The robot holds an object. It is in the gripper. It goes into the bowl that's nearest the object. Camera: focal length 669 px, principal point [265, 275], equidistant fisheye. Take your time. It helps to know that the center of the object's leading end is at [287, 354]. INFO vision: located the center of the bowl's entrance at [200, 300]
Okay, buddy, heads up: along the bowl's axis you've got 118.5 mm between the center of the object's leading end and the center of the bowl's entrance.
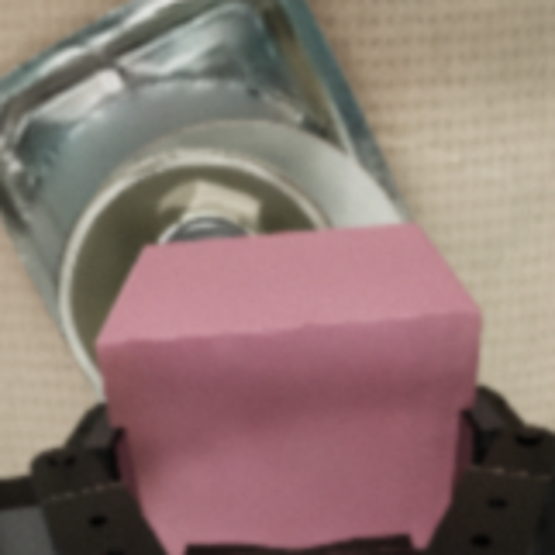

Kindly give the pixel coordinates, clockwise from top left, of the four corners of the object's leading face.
[139, 238], [418, 220], [412, 449], [175, 464]
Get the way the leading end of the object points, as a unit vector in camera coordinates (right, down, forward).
[0.00, -0.36, 0.93]
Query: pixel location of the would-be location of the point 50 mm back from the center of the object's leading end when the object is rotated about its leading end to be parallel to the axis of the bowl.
[296, 438]
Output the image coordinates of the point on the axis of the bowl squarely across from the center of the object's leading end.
[164, 410]
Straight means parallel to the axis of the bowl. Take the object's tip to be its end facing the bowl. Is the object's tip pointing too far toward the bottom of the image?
No
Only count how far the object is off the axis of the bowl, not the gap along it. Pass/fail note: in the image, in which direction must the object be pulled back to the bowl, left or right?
Left
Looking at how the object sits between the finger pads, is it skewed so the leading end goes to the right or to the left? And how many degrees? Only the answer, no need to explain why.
Left, 0.8°
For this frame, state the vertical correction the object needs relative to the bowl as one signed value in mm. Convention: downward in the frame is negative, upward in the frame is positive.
-16.9 mm
